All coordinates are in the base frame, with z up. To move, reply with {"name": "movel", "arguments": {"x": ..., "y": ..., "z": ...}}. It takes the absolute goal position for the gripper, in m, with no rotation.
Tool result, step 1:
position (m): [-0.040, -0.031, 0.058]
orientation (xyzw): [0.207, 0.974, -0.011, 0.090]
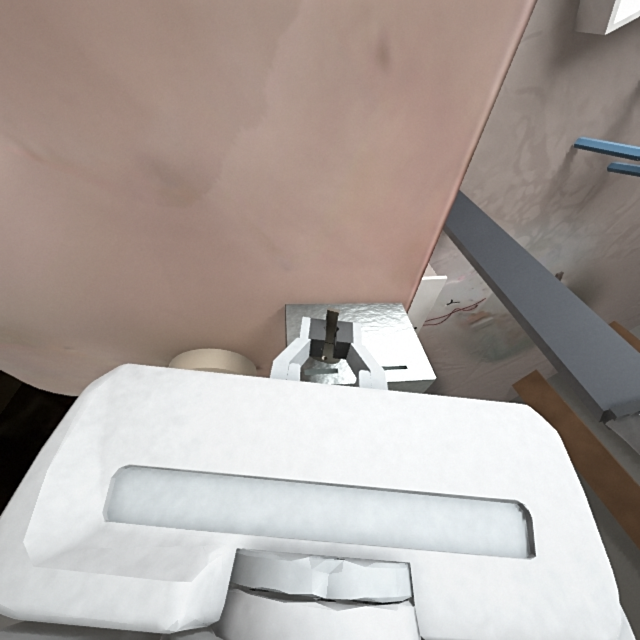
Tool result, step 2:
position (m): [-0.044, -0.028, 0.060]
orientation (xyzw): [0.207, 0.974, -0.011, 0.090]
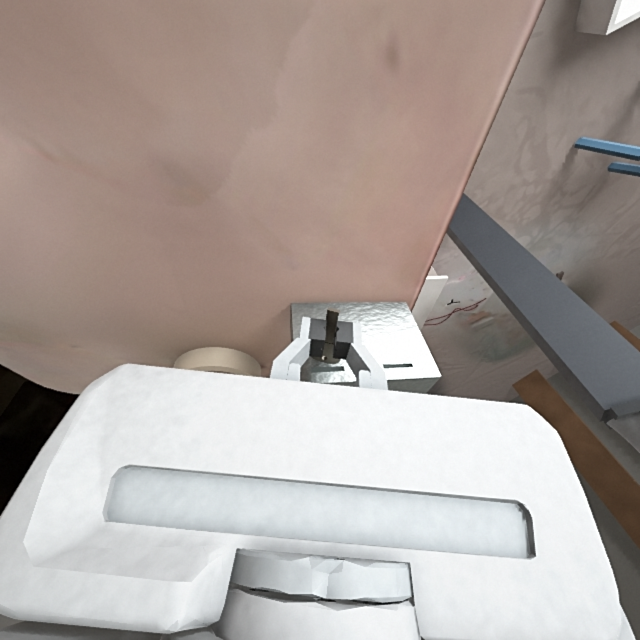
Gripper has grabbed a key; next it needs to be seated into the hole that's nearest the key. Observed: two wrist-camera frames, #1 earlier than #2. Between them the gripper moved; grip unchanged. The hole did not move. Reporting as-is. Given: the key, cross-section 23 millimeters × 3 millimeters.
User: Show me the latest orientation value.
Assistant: [0.207, 0.974, -0.011, 0.090]
